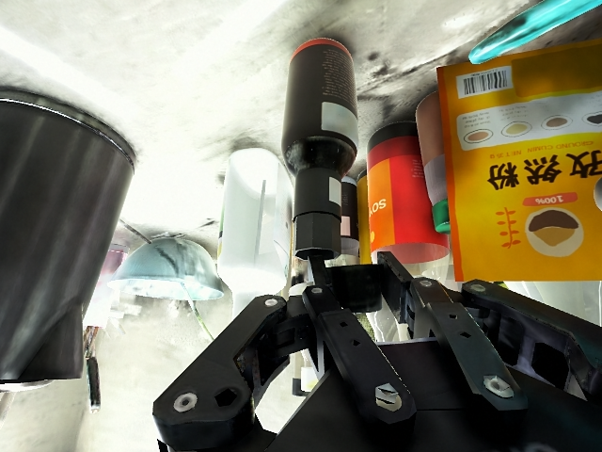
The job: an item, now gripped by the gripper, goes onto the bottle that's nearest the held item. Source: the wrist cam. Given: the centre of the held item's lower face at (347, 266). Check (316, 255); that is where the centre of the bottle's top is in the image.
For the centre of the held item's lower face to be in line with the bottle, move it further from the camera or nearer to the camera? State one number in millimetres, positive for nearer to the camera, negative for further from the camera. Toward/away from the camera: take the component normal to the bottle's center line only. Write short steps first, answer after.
Leading end at (347, 266), bottle at (316, 255)
Gap along the axis ≈ 7.6 mm
Pushed straight on, it lands at (347, 253)
Its miss has a component of 1.7 px nearer to the camera
Scale that way ≈ 0.51 px/mm
Offset = 1.7 / 0.51 = 3.3 mm
So: -3.3

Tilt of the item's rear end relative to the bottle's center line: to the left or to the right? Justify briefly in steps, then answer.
Leading end at (347, 266)
20 mm back along its center line: (351, 303)
If it were straight, that would be at (349, 303)
The difference has a component of 3.2 px to the right
At about 1.88 px/mm, that's 3.2 / 1.88 = 1.7 mm
Its rear end leans asin(1.7 / 20) = 5° that way, so its leading end points to the left
So: Right

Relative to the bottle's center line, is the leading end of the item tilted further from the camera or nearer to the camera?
Nearer

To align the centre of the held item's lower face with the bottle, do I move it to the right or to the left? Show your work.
Leading end at (347, 266), bottle at (316, 255)
Gap along the axis ≈ 7.6 mm
Pushed straight on, it lands at (347, 253)
Its miss has a component of 31.2 px to the right
Scale that way ≈ 1.75 px/mm
Offset = 31.2 / 1.75 = 17.8 mm
So: Left

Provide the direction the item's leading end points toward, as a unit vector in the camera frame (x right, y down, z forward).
[-0.08, -0.98, 0.18]
